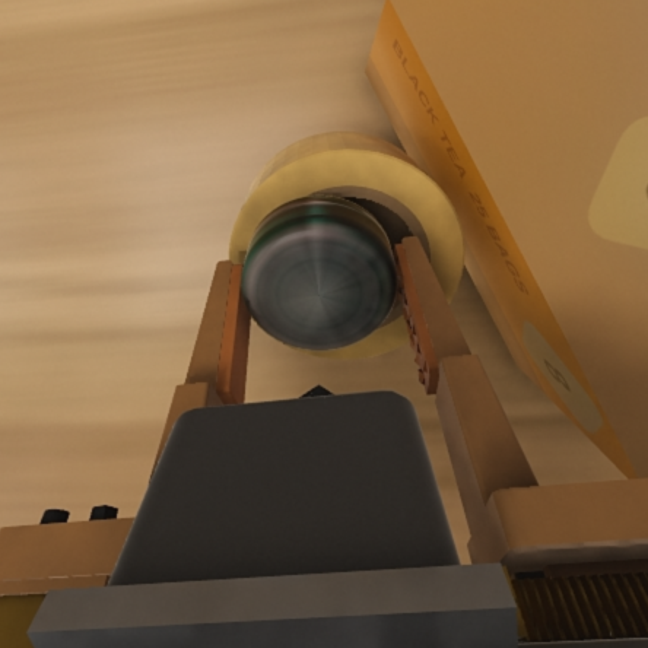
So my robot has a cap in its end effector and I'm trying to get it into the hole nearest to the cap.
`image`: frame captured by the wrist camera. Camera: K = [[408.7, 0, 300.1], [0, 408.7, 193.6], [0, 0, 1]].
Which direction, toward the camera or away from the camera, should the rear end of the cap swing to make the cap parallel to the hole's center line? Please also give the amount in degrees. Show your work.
Leading end at (318, 259)
10 mm back along its center line: (319, 280)
If it were straight, that would be at (319, 278)
The difference has a component of 2.3 px away from the camera
At about 3.29 px/mm, that's 2.3 / 3.29 = 0.7 mm
Its rear end leans asin(0.7 / 10) = 4° that way, so its leading end points toward the camera
Final answer: toward, 4 degrees
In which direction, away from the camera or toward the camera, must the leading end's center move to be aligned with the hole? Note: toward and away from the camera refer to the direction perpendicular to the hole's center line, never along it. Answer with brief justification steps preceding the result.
Leading end at (318, 259), hole at (346, 265)
Gap along the axis ≈ 4.9 mm
Pushed straight in, it lands at (318, 252)
Its miss has a component of 16.2 px toward the camera
Scale that way ≈ 2.95 px/mm
Offset = 16.2 / 2.95 = 5.5 mm
Final answer: away
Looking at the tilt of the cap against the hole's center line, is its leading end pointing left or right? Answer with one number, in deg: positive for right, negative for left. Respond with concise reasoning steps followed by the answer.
Leading end at (318, 259)
10 mm back along its center line: (319, 280)
If it were straight, that would be at (319, 278)
The difference has a component of 0.6 px left
At about 3.75 px/mm, that's 0.6 / 3.75 = 0.2 mm
Its rear end leans asin(0.2 / 10) = 1° that way, so its leading end points right
Final answer: 1
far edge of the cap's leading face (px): (326, 316)
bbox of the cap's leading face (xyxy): [247, 194, 391, 317]
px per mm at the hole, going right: 3.3
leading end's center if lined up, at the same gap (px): (347, 273)
